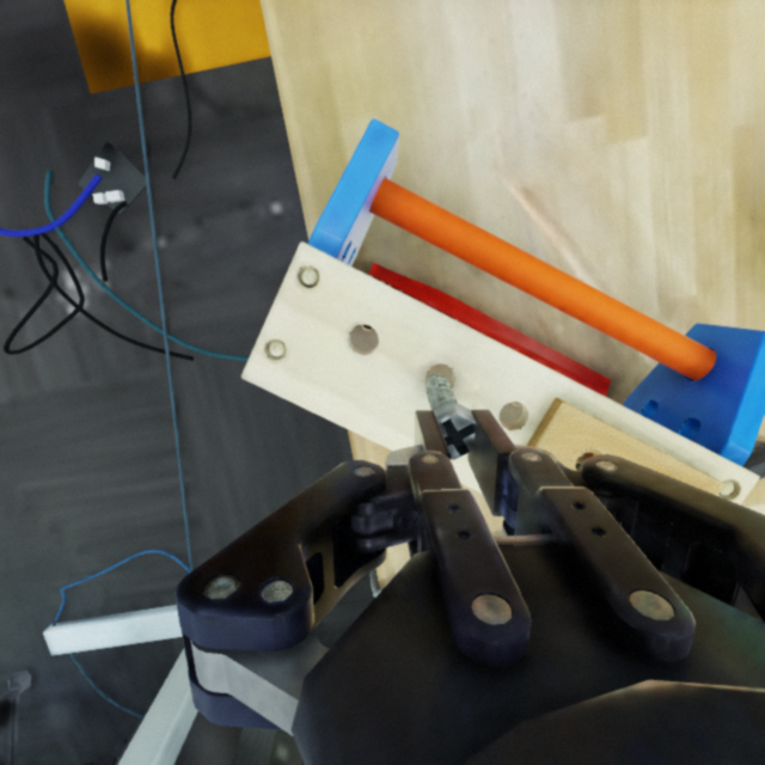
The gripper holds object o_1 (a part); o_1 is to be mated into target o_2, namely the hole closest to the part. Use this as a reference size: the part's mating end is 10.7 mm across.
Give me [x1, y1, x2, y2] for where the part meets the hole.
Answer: [360, 320, 480, 440]
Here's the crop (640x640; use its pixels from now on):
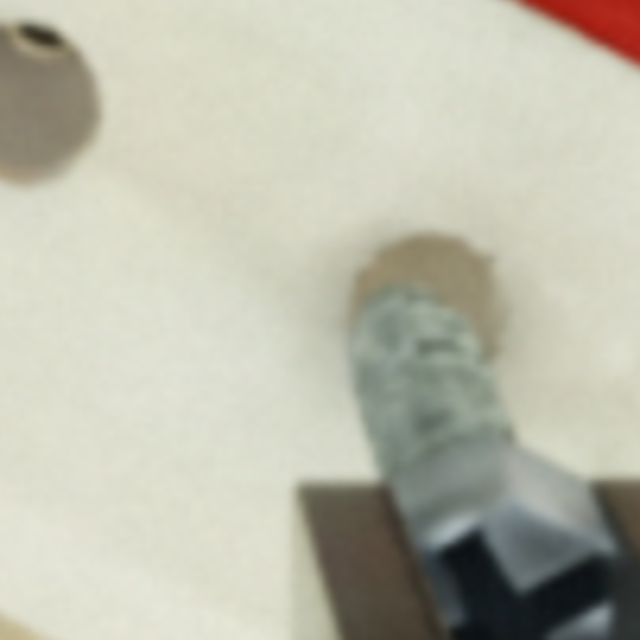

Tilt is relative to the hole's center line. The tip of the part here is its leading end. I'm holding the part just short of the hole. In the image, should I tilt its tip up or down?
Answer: Down

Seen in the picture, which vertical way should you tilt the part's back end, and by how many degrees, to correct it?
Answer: Up, 12°

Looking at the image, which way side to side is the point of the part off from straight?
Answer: Left

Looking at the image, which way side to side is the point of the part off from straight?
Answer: Left

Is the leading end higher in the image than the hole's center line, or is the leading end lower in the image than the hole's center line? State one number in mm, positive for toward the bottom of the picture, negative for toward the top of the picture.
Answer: -0.8

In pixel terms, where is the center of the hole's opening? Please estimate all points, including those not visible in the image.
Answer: x=428, y=312

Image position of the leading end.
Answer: x=399, y=317

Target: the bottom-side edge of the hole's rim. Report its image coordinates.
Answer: x=426, y=390

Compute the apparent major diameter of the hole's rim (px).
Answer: 159 px

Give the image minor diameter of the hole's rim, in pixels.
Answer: 152 px

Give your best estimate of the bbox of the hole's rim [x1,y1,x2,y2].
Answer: [350, 234, 506, 389]

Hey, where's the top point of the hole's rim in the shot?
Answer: x=430, y=233

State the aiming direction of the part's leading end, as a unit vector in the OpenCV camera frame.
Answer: [-0.04, -0.41, 0.91]

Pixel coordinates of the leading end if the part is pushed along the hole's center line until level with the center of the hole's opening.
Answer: x=392, y=303
